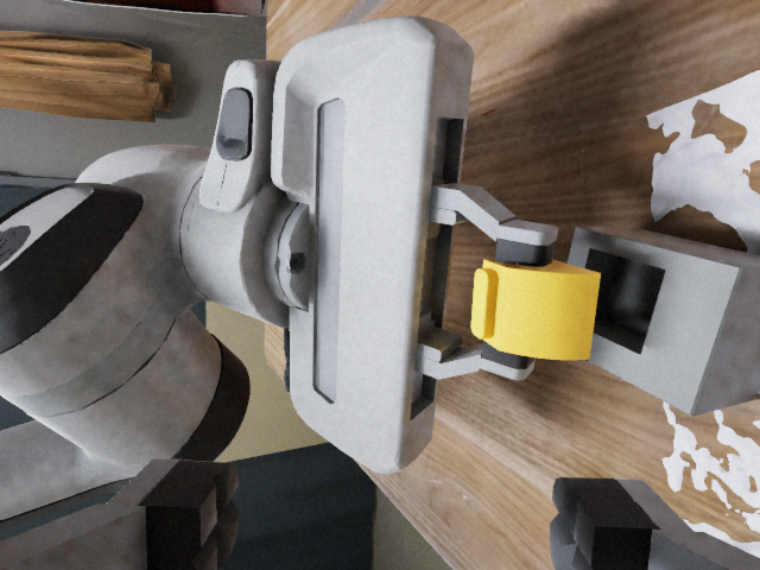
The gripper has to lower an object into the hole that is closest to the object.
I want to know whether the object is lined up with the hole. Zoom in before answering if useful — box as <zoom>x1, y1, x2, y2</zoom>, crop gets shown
<zoom>470, 160, 730, 420</zoom>
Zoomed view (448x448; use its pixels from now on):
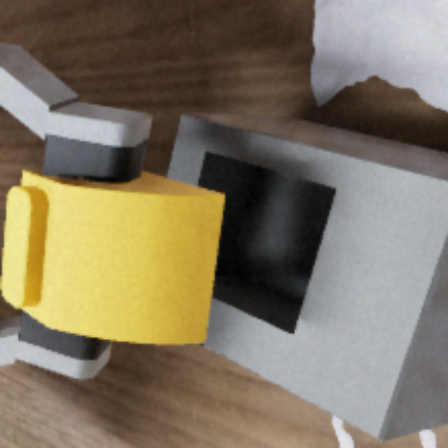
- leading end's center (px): (167, 249)
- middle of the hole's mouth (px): (247, 238)
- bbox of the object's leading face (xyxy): [118, 167, 226, 342]
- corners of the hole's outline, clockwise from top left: (205, 150), (336, 188), (293, 335), (174, 279)
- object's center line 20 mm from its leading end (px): (88, 254)
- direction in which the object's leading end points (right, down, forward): [0.96, -0.03, 0.27]
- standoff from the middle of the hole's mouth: 20.3 mm
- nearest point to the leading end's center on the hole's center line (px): (186, 242)
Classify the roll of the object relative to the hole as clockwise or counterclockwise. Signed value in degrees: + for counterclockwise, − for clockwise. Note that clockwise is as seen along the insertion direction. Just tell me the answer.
5
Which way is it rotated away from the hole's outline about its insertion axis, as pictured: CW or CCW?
CCW
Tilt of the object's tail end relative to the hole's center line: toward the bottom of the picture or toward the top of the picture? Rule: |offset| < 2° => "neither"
neither
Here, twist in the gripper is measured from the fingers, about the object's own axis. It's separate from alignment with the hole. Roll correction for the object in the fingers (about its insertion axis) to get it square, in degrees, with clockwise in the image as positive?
6°
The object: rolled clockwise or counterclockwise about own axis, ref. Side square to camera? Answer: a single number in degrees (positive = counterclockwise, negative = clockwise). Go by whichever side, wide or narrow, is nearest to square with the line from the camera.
-17
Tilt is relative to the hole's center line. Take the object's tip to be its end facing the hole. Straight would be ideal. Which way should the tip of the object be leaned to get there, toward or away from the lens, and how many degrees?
Away from the lens, 12°
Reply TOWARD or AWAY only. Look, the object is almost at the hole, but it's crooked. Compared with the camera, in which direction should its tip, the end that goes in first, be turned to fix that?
AWAY
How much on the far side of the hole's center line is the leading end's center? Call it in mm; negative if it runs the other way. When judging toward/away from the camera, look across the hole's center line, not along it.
5.3
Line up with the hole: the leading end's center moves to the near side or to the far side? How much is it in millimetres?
5.3 mm to the near side
